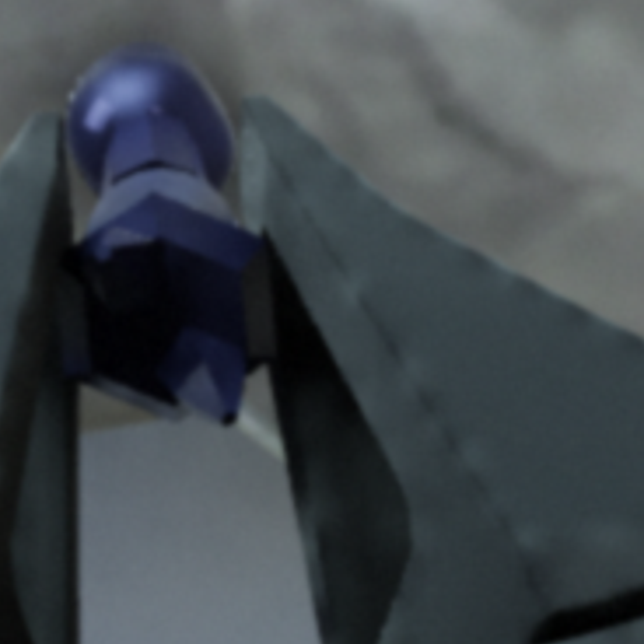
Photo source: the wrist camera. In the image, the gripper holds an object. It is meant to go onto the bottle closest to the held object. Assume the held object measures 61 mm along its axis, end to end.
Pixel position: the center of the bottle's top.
[157, 213]
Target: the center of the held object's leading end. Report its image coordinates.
[161, 240]
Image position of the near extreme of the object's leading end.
[157, 167]
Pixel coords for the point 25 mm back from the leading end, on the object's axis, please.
[163, 269]
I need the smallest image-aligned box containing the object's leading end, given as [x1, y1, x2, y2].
[87, 168, 235, 310]
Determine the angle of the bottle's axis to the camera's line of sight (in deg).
16.3
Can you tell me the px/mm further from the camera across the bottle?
6.7
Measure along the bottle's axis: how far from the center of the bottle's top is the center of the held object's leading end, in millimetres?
2 mm
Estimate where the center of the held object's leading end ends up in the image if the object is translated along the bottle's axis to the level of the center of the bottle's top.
[161, 235]
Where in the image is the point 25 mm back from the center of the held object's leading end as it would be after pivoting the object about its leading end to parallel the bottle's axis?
[165, 304]
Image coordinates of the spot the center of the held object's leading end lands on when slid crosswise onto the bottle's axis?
[157, 218]
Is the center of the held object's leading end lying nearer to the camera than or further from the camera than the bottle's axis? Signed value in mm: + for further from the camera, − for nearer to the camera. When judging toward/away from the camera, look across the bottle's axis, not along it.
3
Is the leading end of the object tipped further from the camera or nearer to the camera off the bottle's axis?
Further
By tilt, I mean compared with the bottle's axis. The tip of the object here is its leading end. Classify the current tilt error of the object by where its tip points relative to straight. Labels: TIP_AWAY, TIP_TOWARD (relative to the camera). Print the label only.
TIP_AWAY
